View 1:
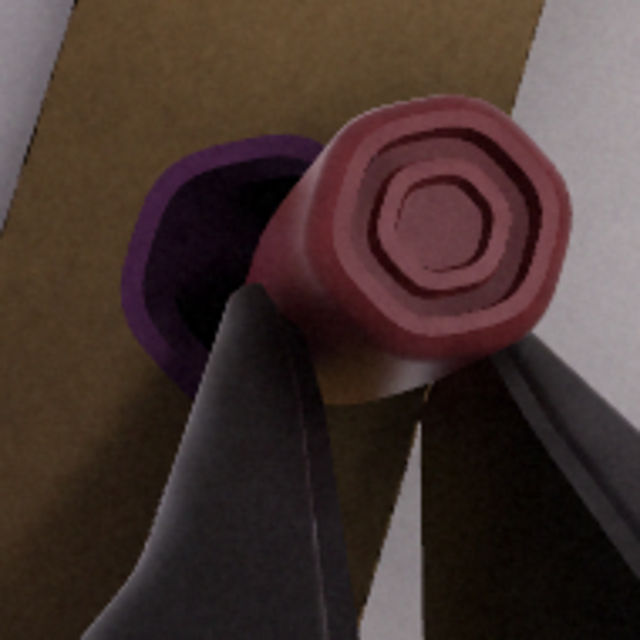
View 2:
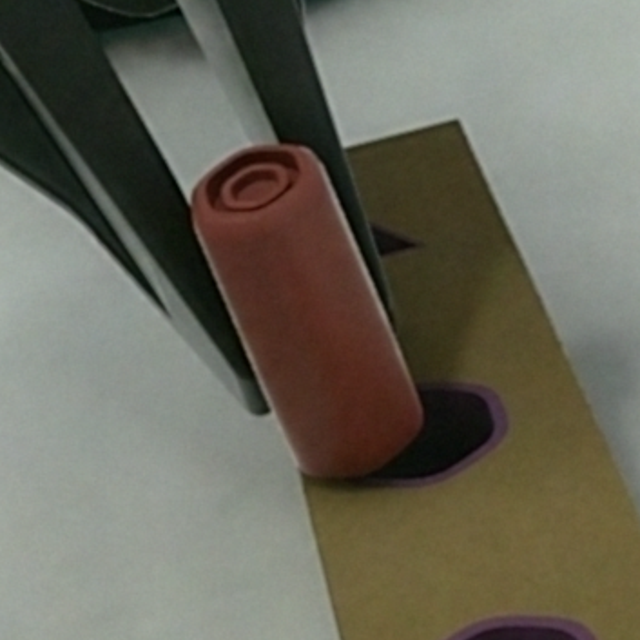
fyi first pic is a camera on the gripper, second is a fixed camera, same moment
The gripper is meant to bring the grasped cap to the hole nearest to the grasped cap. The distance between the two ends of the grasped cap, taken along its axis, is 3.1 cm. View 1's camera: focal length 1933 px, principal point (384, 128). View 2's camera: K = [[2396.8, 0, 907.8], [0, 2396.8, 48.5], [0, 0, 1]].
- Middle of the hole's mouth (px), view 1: (264, 275)
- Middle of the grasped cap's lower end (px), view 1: (350, 296)
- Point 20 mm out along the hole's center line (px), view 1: (241, 269)
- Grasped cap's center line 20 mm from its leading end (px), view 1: (406, 252)
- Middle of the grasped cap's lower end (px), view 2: (357, 430)
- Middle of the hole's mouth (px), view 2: (418, 433)
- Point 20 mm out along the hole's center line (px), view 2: (375, 252)
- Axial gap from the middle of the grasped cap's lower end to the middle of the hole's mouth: 2.4 mm
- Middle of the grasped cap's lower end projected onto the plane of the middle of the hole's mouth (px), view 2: (363, 451)
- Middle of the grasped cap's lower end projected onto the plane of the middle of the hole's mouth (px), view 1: (350, 296)

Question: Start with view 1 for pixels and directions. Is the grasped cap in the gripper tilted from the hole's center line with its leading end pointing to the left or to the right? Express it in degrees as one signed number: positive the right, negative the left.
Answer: -8

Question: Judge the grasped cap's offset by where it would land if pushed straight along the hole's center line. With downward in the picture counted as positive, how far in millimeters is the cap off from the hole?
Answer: +1.3 mm

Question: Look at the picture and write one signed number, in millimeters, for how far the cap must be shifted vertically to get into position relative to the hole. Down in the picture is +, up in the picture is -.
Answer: -1.3 mm

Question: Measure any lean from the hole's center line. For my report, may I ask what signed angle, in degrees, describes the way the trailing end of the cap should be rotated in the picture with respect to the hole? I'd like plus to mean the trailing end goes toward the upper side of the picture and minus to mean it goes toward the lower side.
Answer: -6°

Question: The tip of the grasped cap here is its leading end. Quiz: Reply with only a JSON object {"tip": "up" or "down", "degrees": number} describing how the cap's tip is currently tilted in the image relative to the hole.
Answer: {"tip": "down", "degrees": 6}

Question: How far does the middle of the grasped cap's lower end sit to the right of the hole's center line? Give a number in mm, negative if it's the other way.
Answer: +5.1

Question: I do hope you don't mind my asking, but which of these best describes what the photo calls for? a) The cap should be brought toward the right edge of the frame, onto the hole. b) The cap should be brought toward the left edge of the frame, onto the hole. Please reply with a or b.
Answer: b

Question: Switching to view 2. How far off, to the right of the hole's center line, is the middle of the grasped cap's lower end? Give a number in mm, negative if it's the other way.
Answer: -5.3

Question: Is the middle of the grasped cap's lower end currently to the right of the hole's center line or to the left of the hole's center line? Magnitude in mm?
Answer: Left, 5.3 mm

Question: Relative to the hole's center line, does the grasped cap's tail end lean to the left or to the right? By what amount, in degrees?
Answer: Left, 6°

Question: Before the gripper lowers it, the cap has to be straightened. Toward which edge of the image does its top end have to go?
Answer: Right
